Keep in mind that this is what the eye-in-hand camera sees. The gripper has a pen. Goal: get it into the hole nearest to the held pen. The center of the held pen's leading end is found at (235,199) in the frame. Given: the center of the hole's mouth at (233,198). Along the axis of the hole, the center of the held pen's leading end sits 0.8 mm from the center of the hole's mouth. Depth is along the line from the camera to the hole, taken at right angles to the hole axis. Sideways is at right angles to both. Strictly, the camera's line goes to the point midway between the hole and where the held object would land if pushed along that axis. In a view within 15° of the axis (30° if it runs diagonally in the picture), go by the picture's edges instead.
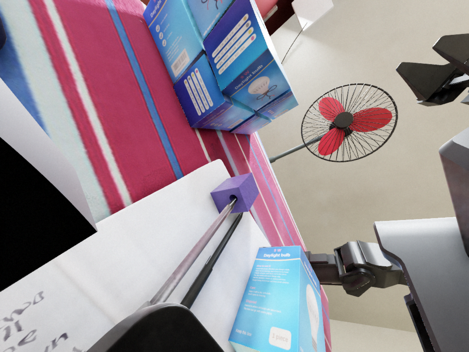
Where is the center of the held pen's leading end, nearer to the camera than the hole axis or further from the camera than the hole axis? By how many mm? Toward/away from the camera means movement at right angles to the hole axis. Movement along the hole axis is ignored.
nearer, 2.0 mm

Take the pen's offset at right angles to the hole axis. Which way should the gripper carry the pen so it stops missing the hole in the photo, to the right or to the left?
It should carry it to the left.

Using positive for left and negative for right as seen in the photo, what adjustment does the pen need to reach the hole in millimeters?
+2.6 mm

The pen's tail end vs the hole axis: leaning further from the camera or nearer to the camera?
further
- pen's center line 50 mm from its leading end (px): (212,230)
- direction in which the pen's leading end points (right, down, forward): [0.42, -0.41, 0.81]
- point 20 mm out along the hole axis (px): (225,207)
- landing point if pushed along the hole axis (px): (236,199)
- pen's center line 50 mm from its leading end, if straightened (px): (212,227)
